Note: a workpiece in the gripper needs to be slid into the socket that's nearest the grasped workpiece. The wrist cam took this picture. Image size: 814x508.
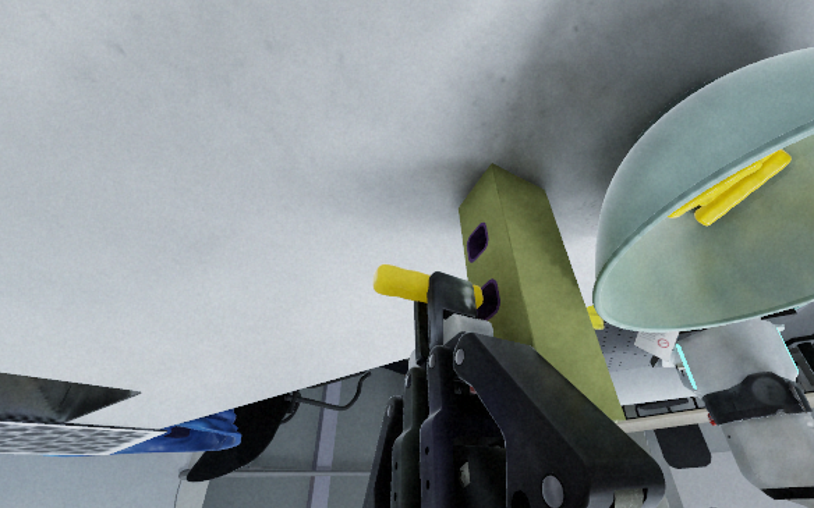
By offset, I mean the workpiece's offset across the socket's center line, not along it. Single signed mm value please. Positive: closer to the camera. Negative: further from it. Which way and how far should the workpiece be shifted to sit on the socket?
-2.8
